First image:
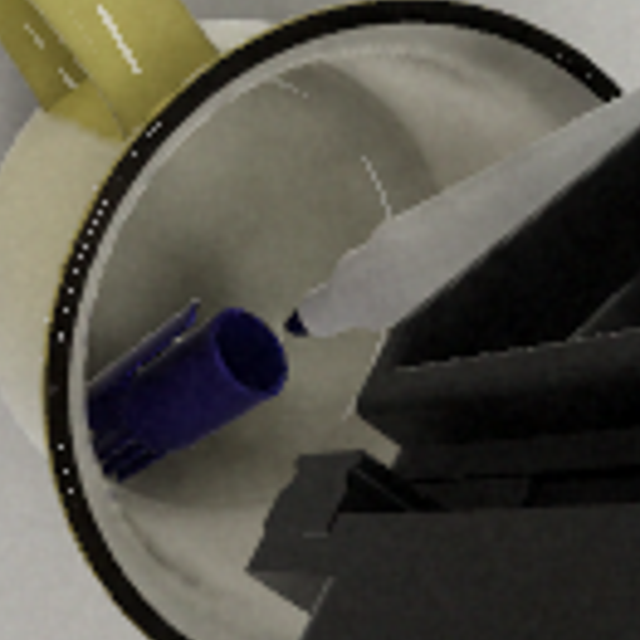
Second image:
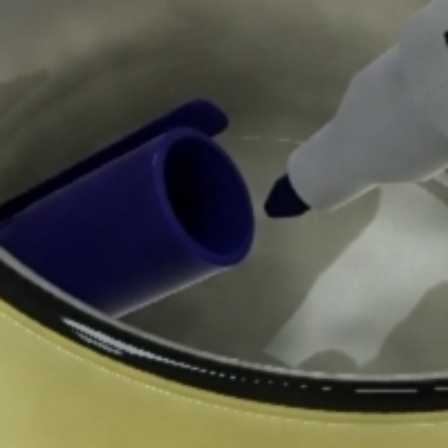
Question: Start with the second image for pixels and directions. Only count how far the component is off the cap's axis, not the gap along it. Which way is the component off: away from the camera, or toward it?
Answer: away

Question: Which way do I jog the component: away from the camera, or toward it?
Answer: toward

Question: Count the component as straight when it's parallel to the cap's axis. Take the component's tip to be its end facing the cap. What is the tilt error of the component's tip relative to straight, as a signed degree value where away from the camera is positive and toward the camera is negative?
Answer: +7°

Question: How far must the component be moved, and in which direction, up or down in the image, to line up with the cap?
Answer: 4.3 mm up

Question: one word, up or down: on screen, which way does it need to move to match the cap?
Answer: up

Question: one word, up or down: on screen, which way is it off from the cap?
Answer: down

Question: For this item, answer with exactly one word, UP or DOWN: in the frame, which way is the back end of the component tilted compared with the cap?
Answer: UP

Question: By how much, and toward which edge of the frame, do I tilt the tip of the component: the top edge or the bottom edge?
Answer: 7° toward the top edge
